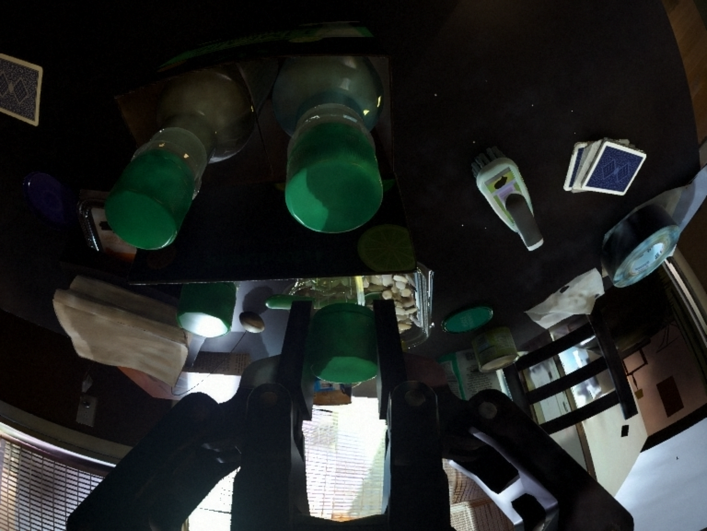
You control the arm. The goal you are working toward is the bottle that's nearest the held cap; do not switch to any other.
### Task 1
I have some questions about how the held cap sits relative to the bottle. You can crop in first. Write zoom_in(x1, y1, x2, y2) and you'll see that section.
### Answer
zoom_in(280, 230, 440, 390)
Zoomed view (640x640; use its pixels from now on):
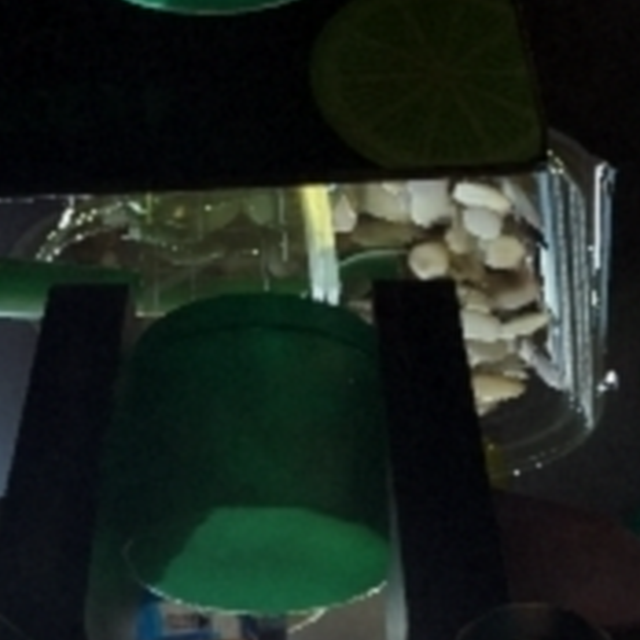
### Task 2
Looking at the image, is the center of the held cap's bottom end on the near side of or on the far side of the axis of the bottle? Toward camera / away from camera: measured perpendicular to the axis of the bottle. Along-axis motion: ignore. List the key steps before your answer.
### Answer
Leading end at (263, 370), bottle at (239, 311)
Gap along the axis ≈ 8.1 mm
Pushed straight on, it lands at (257, 296)
Its miss has a component of 13.6 px to the near side
Scale that way ≈ 5.46 px/mm
Offset = 13.6 / 5.46 = 2.5 mm
Answer: Near side
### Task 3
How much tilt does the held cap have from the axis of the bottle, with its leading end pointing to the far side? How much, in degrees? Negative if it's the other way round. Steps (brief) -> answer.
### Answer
Leading end at (263, 370)
10 mm back along its center line: (261, 465)
If it were straight, that would be at (271, 469)
The difference has a component of 4.0 px to the near side
At about 4.64 px/mm, that's 4.0 / 4.64 = 0.9 mm
Its rear end leans asin(0.9 / 10) = 5° that way, so its leading end points to the far side
Answer: +5
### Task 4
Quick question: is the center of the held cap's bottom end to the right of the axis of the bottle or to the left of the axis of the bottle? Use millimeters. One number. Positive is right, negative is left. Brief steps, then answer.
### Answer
Leading end at (263, 370), bottle at (239, 311)
Gap along the axis ≈ 8.1 mm
Pushed straight on, it lands at (257, 296)
Its miss has a component of 18.8 px right
Scale that way ≈ 10.38 px/mm
Offset = 18.8 / 10.38 = 1.8 mm
Answer: +1.8
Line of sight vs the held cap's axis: 56°
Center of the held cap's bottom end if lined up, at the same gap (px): (244, 384)
